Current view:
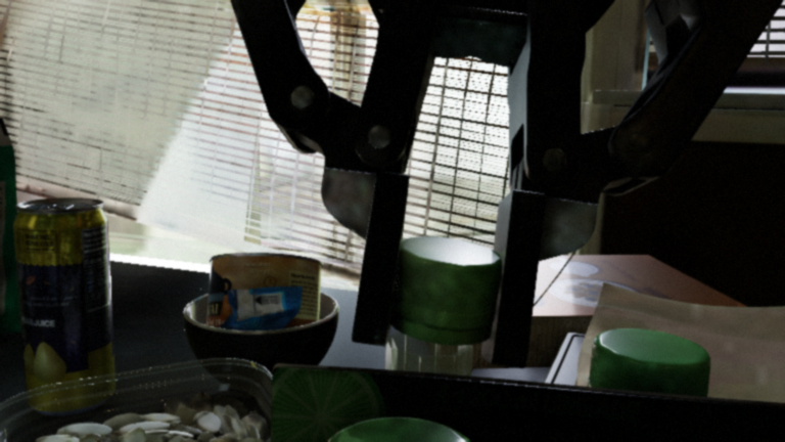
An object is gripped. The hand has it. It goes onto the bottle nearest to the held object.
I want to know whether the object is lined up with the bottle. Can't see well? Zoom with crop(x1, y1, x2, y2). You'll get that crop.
crop(350, 240, 520, 410)
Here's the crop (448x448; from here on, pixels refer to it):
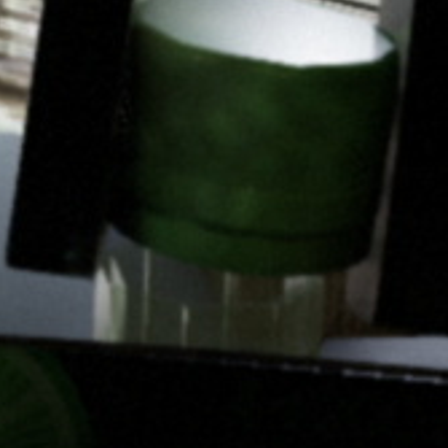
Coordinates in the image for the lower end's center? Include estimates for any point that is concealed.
(235, 218)
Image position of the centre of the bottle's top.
(208, 268)
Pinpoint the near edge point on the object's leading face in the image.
(234, 274)
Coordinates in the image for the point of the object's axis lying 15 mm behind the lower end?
(259, 55)
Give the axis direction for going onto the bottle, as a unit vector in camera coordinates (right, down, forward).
[-0.03, 0.98, 0.18]
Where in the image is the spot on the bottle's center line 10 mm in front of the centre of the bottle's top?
(213, 161)
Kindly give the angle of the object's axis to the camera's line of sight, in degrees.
69°
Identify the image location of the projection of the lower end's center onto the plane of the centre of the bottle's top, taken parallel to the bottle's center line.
(233, 278)
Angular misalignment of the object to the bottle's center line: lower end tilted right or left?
Left
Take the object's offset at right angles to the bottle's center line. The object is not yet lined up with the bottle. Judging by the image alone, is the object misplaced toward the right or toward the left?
Toward the right
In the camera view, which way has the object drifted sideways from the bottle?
To the right
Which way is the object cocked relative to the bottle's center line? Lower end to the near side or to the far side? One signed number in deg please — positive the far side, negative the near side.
2
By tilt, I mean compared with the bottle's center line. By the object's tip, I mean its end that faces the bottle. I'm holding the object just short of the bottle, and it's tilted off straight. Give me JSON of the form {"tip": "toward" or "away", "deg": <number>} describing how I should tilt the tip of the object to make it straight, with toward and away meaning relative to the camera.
{"tip": "toward", "deg": 2}
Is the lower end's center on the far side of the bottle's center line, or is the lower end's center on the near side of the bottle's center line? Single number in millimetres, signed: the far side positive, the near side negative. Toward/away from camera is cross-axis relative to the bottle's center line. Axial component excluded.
-2.3
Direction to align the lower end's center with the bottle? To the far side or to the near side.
Far side
